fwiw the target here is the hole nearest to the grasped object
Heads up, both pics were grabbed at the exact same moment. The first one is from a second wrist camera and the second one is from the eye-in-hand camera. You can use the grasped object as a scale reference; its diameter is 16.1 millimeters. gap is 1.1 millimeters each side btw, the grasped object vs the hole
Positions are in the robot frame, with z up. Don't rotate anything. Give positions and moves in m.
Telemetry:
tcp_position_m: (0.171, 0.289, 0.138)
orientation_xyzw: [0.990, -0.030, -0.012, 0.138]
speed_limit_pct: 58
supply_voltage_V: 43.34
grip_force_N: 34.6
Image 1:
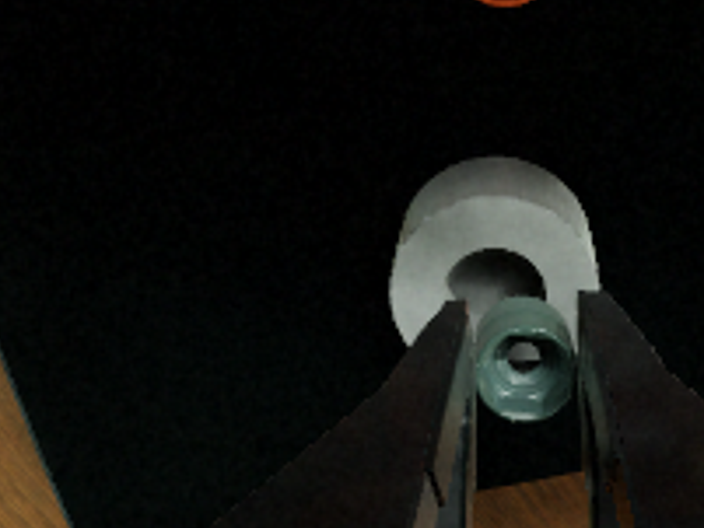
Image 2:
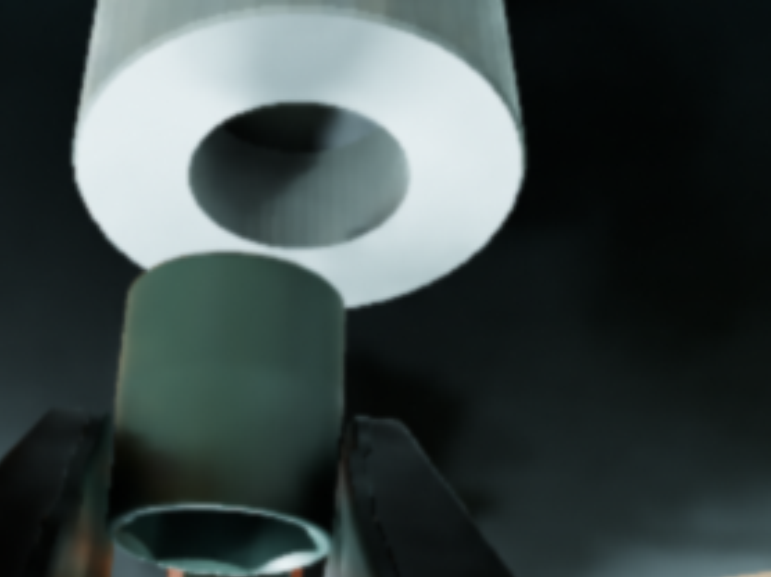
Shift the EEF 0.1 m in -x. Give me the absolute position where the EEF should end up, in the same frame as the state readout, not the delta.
(0.071, 0.289, 0.138)

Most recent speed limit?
58%
